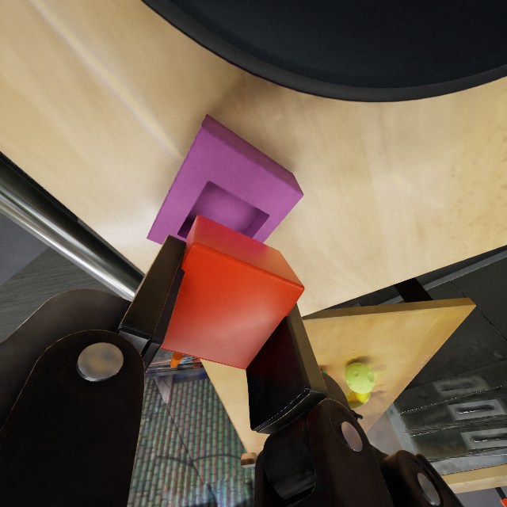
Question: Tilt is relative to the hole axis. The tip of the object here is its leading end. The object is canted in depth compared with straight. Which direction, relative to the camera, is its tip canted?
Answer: Away from the camera

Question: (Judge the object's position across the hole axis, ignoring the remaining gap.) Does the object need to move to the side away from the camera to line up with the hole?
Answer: Yes

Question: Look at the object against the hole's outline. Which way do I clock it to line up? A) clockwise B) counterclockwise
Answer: A

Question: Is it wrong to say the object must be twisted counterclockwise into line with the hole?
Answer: Yes

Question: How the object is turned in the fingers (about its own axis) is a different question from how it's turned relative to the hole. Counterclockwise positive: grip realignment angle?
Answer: -5°

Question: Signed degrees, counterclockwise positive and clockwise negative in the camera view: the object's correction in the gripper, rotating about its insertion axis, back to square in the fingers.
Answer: -5°

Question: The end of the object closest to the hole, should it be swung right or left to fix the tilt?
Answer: It should be swung right.

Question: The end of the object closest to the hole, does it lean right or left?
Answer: It leans left.
